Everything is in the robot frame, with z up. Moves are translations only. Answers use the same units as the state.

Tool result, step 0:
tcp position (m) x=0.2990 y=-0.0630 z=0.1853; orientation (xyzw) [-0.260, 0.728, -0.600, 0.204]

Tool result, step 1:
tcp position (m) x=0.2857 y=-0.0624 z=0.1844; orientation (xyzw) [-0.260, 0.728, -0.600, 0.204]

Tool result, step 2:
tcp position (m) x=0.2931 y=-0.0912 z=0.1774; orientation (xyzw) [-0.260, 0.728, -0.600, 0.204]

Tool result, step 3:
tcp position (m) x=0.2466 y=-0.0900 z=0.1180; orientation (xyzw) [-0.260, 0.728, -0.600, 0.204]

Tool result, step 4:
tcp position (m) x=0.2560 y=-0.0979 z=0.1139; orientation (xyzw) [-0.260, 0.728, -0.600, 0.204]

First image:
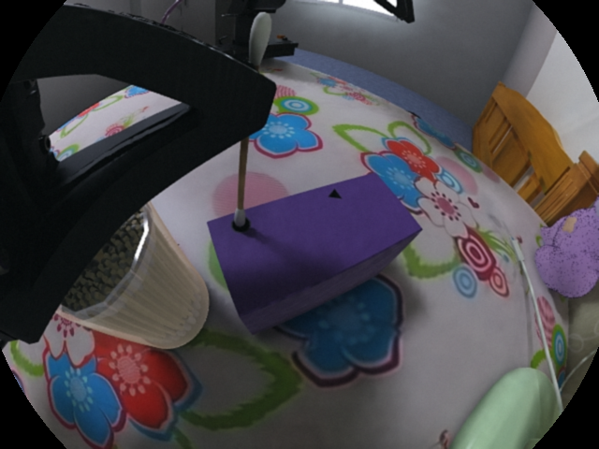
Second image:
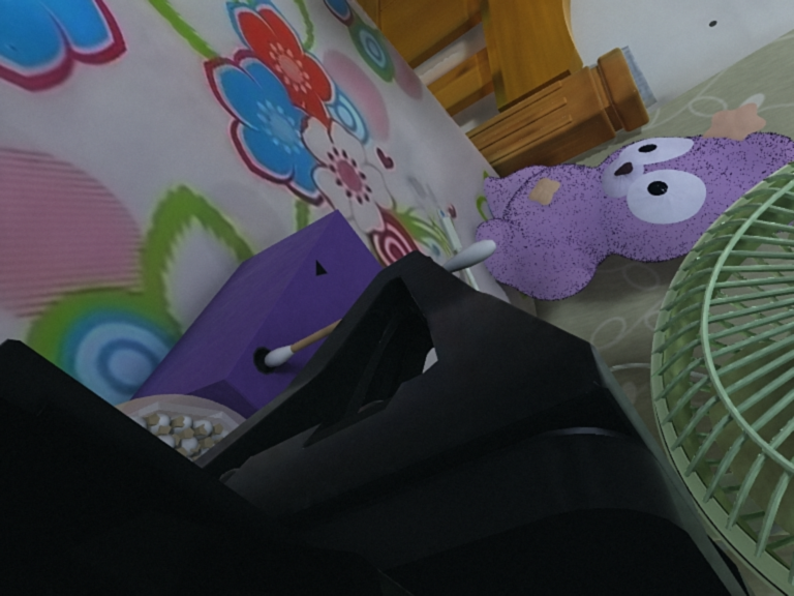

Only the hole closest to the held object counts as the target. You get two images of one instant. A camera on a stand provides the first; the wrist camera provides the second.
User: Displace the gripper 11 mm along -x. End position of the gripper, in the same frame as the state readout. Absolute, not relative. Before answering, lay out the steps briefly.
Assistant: Now at x=0.2560 y=-0.0979 z=0.1139
Move by x=-0.0110 y=0.0000 z=0.0000
x: 0.2560 - 0.0110 = 0.2450
y: -0.0979 + 0.0000 = -0.0979
z: 0.1139 + 0.0000 = 0.1139
Answer: x=0.2450 y=-0.0979 z=0.1139
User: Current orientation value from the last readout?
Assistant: [-0.260, 0.728, -0.600, 0.204]
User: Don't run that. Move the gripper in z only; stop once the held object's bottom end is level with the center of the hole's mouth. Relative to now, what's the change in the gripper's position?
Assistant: x=0.0000 y=0.0000 z=-0.0005
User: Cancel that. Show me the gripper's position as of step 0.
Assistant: x=0.2990 y=-0.0630 z=0.1853
